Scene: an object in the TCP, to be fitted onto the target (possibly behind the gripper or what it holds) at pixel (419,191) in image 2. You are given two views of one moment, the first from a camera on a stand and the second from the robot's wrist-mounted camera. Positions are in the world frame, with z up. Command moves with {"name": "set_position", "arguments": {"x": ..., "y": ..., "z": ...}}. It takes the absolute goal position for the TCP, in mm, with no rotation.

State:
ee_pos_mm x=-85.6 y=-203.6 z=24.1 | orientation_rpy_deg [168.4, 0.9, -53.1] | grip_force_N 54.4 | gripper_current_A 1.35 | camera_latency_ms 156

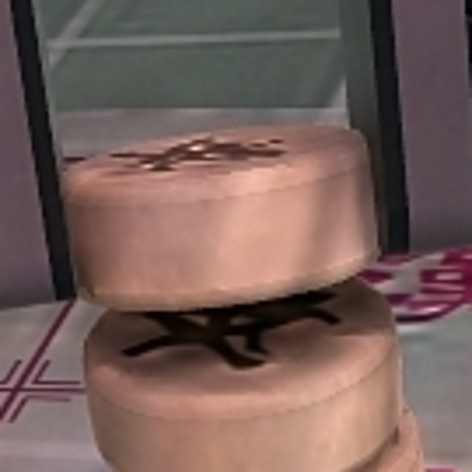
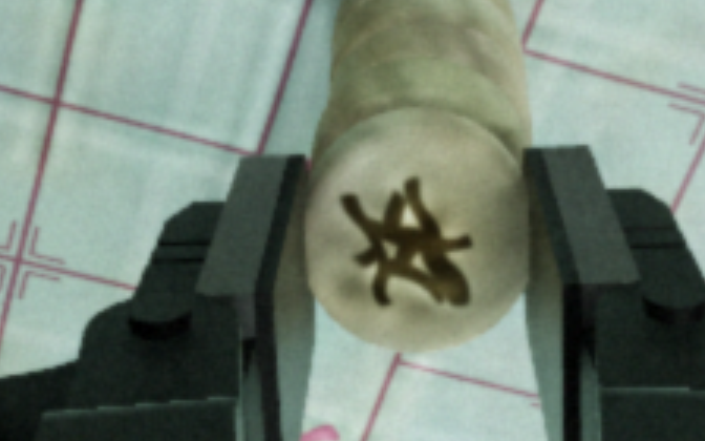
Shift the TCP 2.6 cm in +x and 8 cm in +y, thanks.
{"name": "set_position", "arguments": {"x": -59.6, "y": -123.6, "z": 24.1}}
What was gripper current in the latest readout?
1.35 A
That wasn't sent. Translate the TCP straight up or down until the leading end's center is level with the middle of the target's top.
{"name": "set_position", "arguments": {"x": -85.6, "y": -203.6, "z": 19.7}}
